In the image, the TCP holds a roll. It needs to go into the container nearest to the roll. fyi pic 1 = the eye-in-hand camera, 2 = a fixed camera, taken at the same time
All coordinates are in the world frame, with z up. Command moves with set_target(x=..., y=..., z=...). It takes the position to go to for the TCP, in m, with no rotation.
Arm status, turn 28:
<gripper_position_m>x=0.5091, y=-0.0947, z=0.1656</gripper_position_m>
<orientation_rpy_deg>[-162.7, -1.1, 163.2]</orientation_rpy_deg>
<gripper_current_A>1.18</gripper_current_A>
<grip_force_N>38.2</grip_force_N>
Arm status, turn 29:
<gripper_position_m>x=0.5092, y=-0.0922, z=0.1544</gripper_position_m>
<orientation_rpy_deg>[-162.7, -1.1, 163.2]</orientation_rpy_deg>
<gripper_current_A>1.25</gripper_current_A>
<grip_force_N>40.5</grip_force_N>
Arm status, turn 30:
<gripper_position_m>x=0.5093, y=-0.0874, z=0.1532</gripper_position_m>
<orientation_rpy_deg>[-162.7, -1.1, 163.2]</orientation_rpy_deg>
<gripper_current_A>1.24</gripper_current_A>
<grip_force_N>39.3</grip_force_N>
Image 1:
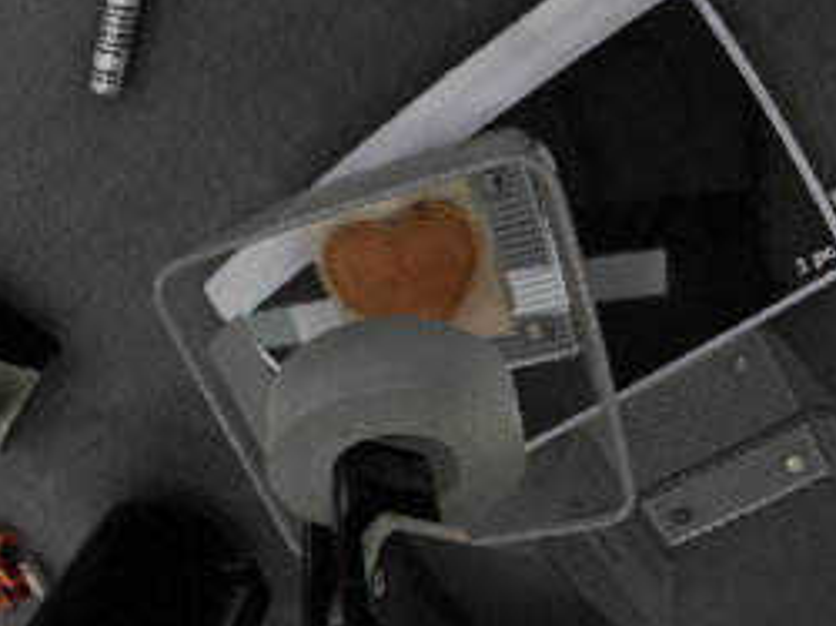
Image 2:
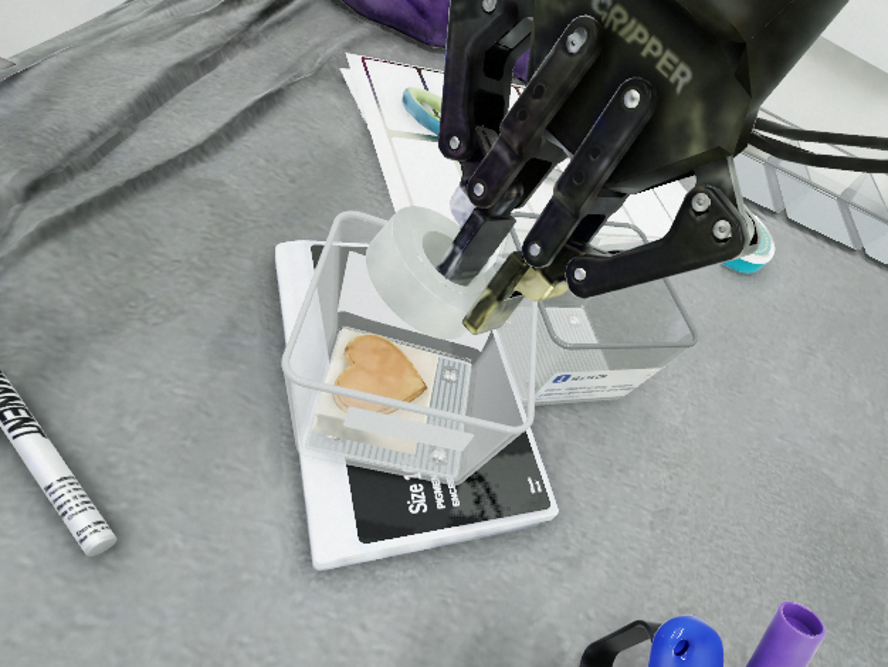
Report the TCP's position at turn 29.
x=0.5092, y=-0.0922, z=0.1544
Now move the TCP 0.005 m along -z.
set_target(x=0.5093, y=-0.0874, z=0.1482)
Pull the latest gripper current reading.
1.24 A
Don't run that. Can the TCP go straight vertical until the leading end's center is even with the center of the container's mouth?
set_target(x=0.5093, y=-0.0874, z=0.1414)
